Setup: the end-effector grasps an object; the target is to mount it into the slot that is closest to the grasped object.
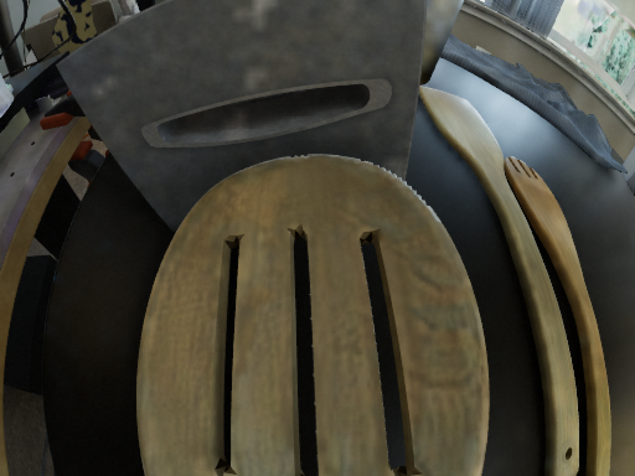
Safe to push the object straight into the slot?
No. Shift the object 0.0118 m to the left and 0.0056 m toward the viewer. Then guide it straight in.
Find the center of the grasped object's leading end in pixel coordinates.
(297, 158)
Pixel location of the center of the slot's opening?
(256, 118)
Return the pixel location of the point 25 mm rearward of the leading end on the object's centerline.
(294, 239)
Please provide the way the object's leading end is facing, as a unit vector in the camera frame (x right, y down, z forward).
[-0.02, -0.82, 0.57]
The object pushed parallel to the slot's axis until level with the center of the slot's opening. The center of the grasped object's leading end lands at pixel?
(298, 139)
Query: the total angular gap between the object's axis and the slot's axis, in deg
1.8°
